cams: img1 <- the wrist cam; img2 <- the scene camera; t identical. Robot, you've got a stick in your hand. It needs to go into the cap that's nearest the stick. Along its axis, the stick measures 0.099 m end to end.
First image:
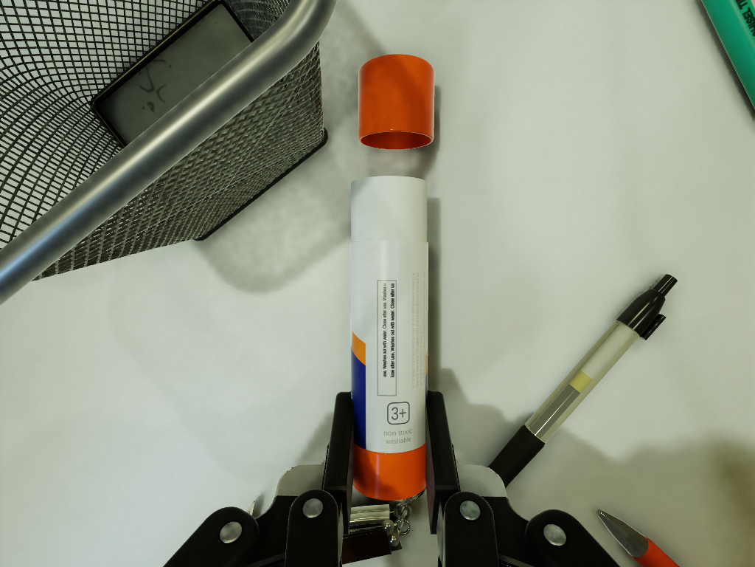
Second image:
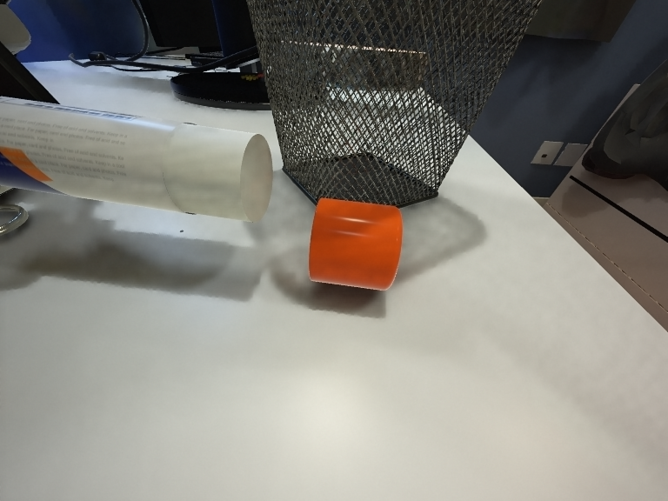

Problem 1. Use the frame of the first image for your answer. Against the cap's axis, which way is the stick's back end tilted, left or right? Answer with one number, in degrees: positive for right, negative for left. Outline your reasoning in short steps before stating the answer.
Leading end at (389,183)
50 mm back along its center line: (388,335)
If it were straight, that would be at (387,334)
The difference has a component of 1.3 px right
At about 2.98 px/mm, that's 1.3 / 2.98 = 0.4 mm
Its back end leans asin(0.4 / 50) = 0° that way
Answer: 0
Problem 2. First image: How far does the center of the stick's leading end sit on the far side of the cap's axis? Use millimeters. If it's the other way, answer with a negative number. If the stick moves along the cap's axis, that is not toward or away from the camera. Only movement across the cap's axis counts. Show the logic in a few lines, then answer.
The first image: leading end at (389,183), cap at (395,141)
The second image: leading end at (259,180), cap at (317,239)
Let g be the gap along the axis, d the offset away from the first image's camera, and s the offset to the right in the first image
s ≈ -2.2 mm
In the first image it looks 13.2 mm out along the axis: 0.97 g + 0.23 d = 13.2
In the second image it looks -15.2 mm across the axis (down is positive): 0.78 d + 0.63 s = -15.2
Solving: g = 17.8 mm, d = -17.7 mm
Answer: -17.7
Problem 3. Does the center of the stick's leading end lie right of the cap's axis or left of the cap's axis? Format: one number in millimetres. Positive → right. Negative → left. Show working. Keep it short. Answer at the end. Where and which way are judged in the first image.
Leading end at (389,183), cap at (395,141)
Gap along the axis ≈ 17.8 mm
Pushed straight in, it lands at (389,127)
Its miss has a component of 6.4 px left
Scale that way ≈ 2.91 px/mm
Offset = 6.4 / 2.91 = 2.2 mm
Answer: -2.2
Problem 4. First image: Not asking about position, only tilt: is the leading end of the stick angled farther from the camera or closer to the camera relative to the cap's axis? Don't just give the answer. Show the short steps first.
Leading end at (389,183)
50 mm back along its center line: (388,335)
If it were straight, that would be at (387,334)
The difference has a component of 1.3 px closer to the camera
At about 0.64 px/mm, that's 1.3 / 0.64 = 2.0 mm
Its back end leans asin(2.0 / 50) = 2° that way, so its leading end points farther from the camera
Answer: farther
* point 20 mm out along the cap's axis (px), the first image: (395,196)
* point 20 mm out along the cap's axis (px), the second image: (258,232)
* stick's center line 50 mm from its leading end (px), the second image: (96,156)
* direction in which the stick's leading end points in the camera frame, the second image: [0.99, 0.15, -0.03]
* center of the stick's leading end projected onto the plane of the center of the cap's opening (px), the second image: (318,187)
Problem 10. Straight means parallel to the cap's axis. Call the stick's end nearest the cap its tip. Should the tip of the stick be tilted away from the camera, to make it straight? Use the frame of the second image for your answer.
No
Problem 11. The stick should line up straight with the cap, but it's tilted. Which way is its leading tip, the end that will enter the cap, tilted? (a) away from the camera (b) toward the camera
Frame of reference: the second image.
a
